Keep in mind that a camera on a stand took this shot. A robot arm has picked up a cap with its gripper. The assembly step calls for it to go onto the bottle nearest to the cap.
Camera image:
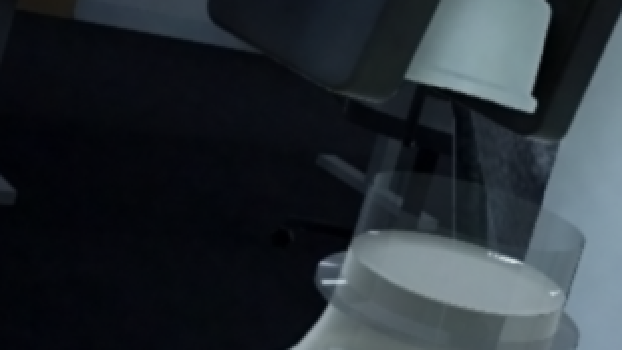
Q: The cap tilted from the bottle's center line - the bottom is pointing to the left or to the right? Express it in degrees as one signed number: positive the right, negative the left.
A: 1
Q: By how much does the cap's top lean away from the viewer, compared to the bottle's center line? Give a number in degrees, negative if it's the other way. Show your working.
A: If it were straight, the cap would be seen about 82° from end-on
It's seen about 90° from end-on
Its top leans 90 - 82 = 8° away from the viewer, so its bottom points toward the viewer
Answer: 8
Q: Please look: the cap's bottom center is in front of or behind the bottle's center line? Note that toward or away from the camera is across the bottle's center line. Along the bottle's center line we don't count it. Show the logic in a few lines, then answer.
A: Bottom at (405, 77), bottle at (460, 270)
Gap along the axis ≈ 20.0 mm
Pushed straight on, it lands at (352, 250)
Its miss has a component of 8.8 px toward the viewer
Scale that way ≈ 2.57 px/mm
Offset = 8.8 / 2.57 = 3.4 mm
Answer: In front
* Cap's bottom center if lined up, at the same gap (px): (511, 104)
